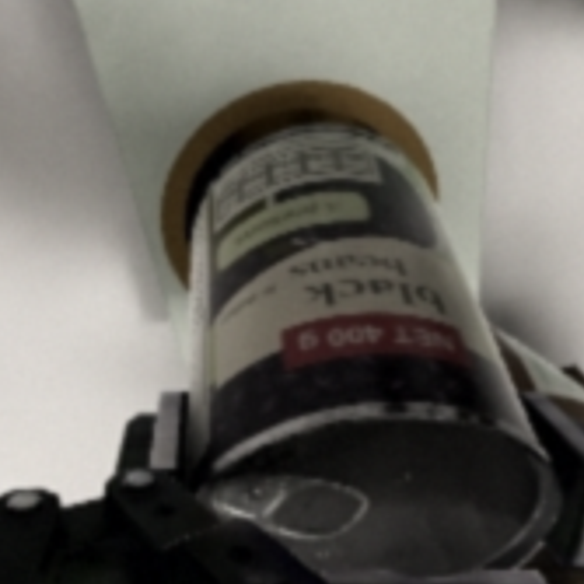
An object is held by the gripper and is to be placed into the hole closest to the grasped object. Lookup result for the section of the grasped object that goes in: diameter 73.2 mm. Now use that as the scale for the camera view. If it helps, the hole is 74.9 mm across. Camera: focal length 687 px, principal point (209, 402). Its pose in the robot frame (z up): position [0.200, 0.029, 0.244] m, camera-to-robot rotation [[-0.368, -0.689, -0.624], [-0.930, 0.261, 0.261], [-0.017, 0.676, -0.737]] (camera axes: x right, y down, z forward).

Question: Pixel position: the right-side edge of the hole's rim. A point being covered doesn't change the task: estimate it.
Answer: (413, 200)

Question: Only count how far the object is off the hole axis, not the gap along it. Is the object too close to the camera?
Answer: Yes.

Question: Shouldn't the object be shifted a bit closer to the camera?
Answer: No

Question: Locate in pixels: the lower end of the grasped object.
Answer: (310, 237)

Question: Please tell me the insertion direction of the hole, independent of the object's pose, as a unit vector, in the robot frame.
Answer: [0.00, 0.00, -1.00]

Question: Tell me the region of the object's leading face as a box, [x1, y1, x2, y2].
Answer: [194, 123, 429, 325]

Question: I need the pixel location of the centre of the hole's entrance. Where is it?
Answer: (297, 224)

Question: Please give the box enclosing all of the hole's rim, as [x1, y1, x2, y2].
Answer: [184, 108, 413, 317]

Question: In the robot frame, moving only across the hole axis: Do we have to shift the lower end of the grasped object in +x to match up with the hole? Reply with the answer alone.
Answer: No

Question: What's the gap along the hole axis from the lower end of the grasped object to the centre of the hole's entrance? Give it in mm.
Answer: 16.4 mm

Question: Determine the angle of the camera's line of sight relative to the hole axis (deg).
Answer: 29°

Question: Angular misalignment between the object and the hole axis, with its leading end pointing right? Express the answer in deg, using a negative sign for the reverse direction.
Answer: 0

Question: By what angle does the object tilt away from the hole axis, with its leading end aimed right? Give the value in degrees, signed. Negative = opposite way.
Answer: 0

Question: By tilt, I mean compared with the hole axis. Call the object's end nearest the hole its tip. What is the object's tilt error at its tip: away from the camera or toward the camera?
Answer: The tip is off by 5° toward the camera.

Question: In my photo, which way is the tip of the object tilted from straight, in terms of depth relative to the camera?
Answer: Toward the camera

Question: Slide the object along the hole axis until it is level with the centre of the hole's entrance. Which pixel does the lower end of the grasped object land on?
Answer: (306, 212)
